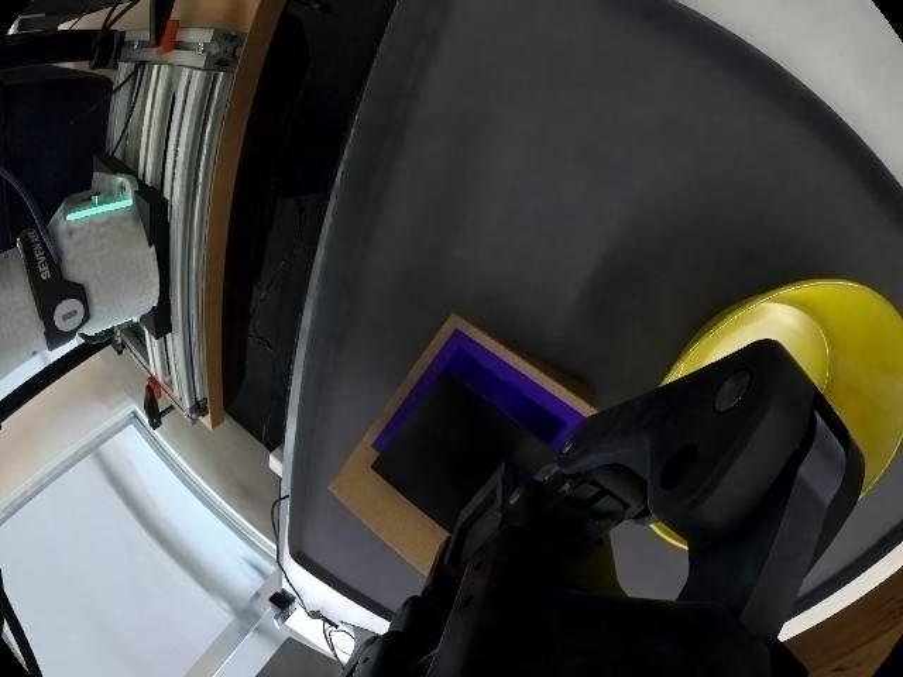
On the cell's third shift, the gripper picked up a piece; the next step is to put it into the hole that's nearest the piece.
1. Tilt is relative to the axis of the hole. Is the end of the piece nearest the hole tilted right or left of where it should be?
left
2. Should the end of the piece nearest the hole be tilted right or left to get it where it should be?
right
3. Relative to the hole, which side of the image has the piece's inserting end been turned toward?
Left
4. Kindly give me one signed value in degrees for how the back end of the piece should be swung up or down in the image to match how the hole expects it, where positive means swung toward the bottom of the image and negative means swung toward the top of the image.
-9.9°
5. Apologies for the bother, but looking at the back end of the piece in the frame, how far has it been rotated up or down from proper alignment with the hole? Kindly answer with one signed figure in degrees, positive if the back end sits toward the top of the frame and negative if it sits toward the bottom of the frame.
-9.9°
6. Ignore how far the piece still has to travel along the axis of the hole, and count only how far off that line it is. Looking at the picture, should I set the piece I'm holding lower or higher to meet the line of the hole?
higher
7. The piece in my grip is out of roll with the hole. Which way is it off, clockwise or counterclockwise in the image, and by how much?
Clockwise, by 1.8°.
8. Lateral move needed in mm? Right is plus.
4.1 mm
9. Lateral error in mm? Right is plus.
-4.1 mm
